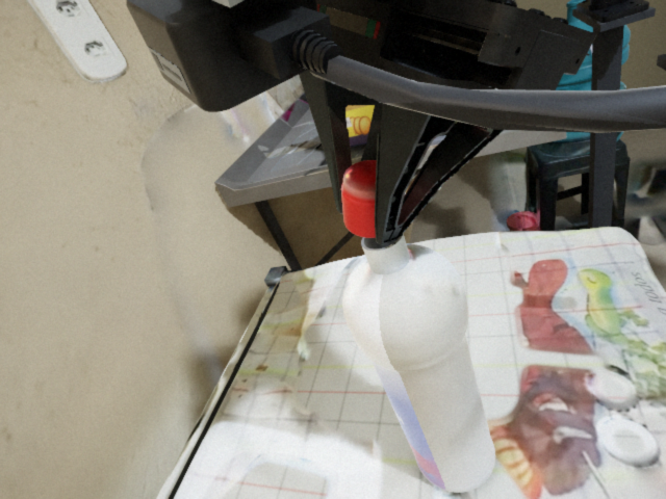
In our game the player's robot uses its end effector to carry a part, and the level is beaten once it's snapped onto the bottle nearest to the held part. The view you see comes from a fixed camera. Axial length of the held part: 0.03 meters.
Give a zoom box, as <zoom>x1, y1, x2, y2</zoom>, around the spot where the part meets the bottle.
<zoom>310, 170, 430, 290</zoom>
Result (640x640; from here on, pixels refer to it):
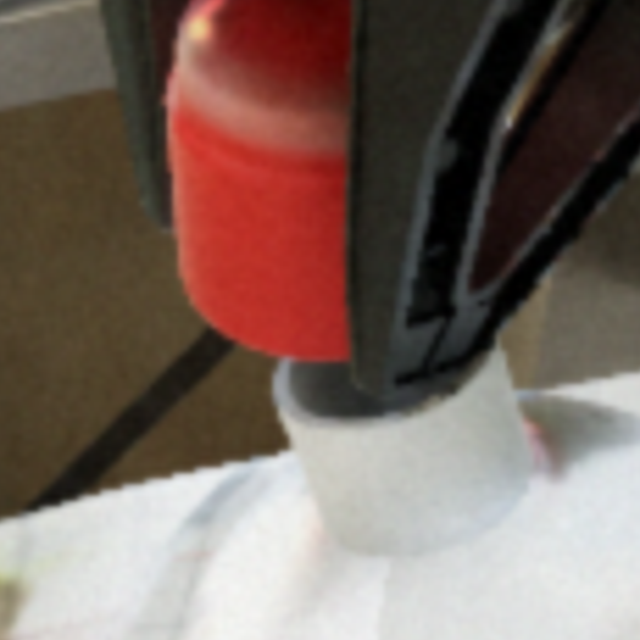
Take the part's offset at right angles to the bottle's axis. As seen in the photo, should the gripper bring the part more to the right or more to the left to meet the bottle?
It should bring it more to the right.
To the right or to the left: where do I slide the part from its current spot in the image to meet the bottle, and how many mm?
To the right, 2.3 mm
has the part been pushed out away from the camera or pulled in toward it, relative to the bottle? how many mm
pushed out away from the camera, 5.4 mm
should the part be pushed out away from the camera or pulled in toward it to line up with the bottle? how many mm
pulled in toward the camera, 5.4 mm
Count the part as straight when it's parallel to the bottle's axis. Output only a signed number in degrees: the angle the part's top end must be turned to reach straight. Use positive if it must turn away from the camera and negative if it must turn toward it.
15
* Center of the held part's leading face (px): (324, 266)
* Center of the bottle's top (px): (381, 358)
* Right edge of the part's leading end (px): (464, 242)
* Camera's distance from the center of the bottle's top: 19.8 cm
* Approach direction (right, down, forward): [0.34, 0.78, 0.53]
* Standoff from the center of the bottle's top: 8.8 mm
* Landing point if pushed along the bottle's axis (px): (349, 339)
